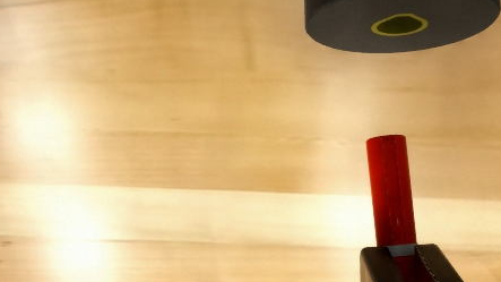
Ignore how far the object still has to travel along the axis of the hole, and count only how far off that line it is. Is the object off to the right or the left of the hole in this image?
The left
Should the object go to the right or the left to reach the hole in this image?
The right
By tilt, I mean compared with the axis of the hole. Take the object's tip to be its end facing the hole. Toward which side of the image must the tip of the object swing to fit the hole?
Right
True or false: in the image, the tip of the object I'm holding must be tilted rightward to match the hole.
True
